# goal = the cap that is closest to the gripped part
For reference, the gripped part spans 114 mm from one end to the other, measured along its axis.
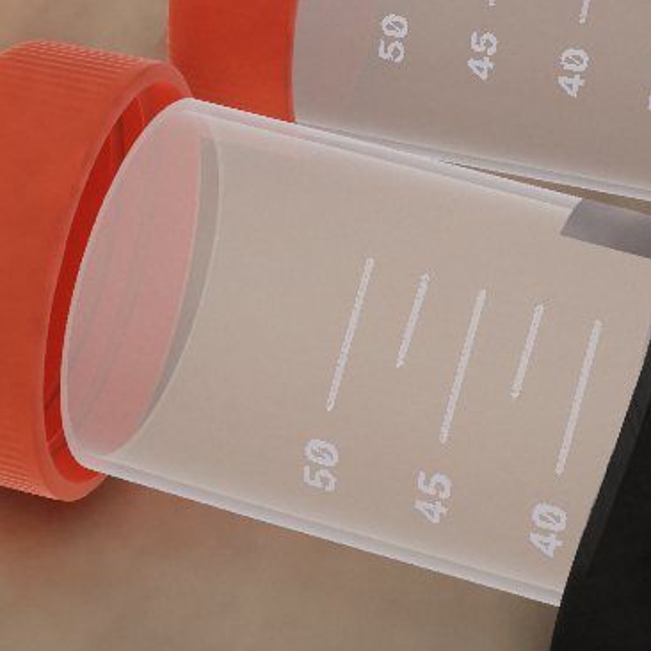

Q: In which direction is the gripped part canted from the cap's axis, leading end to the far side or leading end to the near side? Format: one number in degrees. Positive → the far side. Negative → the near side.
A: 3
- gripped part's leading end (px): [148, 283]
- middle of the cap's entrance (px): [126, 281]
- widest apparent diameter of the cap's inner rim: 410 px
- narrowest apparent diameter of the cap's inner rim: 122 px
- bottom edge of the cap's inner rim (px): [79, 485]
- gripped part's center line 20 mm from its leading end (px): [388, 349]
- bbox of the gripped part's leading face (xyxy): [60, 98, 223, 468]
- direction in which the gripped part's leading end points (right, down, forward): [-0.94, -0.24, 0.23]
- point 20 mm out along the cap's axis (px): [371, 335]
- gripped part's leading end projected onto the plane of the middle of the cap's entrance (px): [126, 278]
